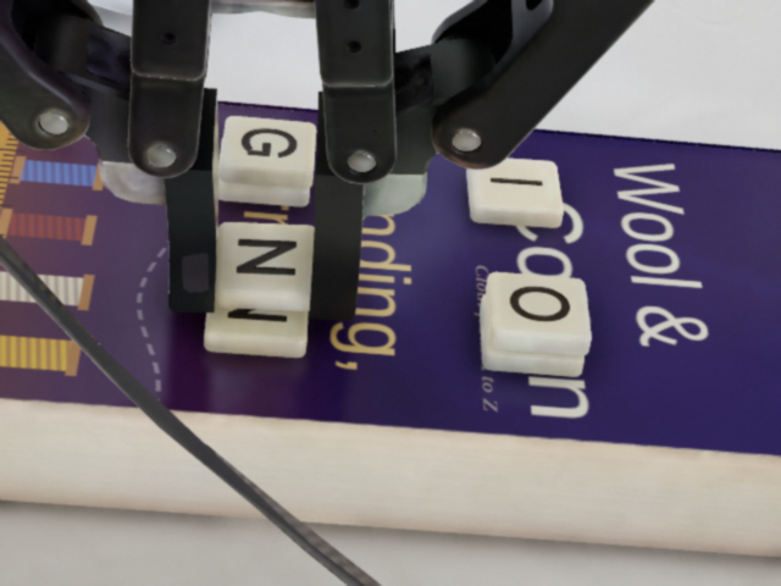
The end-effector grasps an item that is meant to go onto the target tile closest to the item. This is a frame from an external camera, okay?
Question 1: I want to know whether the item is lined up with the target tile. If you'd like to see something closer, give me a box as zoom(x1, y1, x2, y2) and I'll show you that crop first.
zoom(130, 180, 340, 390)
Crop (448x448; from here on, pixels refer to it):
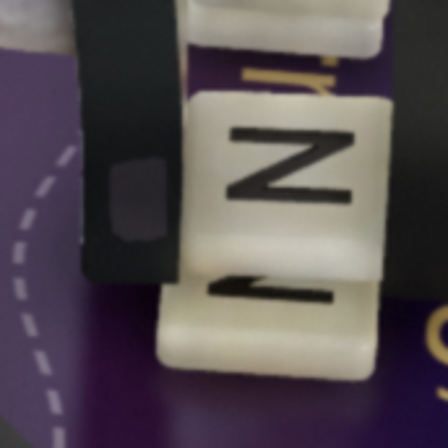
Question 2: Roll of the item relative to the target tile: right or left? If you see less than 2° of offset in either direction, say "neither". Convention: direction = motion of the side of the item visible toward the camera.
neither
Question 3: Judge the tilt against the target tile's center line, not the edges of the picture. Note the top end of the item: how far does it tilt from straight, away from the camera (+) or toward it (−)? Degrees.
-10°
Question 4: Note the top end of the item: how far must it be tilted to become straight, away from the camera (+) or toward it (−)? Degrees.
10°
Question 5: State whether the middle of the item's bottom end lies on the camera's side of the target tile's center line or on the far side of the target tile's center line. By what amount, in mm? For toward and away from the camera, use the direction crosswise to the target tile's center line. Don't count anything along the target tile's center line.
far side, 7.4 mm
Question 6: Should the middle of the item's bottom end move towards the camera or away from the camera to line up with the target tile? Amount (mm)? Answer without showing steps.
towards, 7.4 mm
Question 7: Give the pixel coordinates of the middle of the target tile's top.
(272, 269)
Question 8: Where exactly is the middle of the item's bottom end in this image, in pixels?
(289, 199)
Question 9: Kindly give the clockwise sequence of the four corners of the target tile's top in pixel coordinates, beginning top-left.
(170, 194), (383, 210), (377, 346), (156, 330)
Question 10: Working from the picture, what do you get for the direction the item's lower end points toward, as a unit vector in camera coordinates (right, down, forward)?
[-0.06, 0.67, 0.74]
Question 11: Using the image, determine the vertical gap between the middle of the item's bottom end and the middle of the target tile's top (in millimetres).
2.2 mm
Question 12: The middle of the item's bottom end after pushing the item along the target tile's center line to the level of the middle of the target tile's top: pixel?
(287, 219)
